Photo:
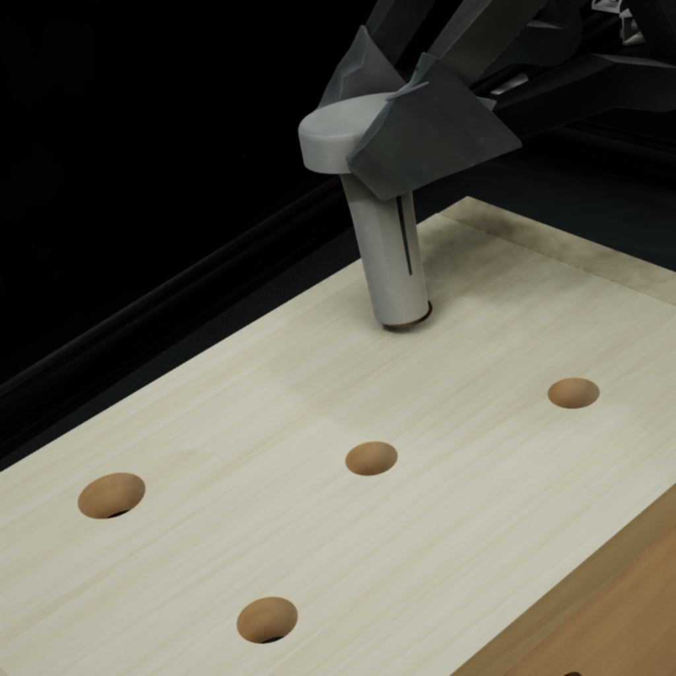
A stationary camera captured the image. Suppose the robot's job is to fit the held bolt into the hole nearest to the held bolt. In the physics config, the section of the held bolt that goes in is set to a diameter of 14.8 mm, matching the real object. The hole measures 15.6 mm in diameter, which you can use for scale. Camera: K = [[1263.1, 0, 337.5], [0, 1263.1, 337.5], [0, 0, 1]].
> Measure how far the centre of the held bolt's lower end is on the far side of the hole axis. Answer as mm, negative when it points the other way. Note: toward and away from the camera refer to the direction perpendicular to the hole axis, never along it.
-6.0
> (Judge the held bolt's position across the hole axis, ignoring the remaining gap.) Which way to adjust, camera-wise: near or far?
Far.
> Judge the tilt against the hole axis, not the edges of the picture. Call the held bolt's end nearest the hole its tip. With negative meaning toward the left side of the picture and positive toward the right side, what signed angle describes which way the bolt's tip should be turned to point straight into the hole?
-2°
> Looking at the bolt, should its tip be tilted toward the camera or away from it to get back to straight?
away
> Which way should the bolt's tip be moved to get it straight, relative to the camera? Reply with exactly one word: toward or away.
away
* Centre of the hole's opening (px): (403, 310)
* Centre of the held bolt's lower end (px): (401, 313)
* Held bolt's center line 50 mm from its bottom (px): (367, 131)
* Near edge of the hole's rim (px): (405, 326)
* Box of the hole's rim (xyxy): [374, 294, 432, 327]
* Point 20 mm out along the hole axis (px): (394, 246)
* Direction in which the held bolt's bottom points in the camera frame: [0.19, 0.89, 0.41]
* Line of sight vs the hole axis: 57°
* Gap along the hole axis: 3.1 mm
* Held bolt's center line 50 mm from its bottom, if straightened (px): (376, 141)
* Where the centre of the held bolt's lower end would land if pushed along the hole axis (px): (403, 323)
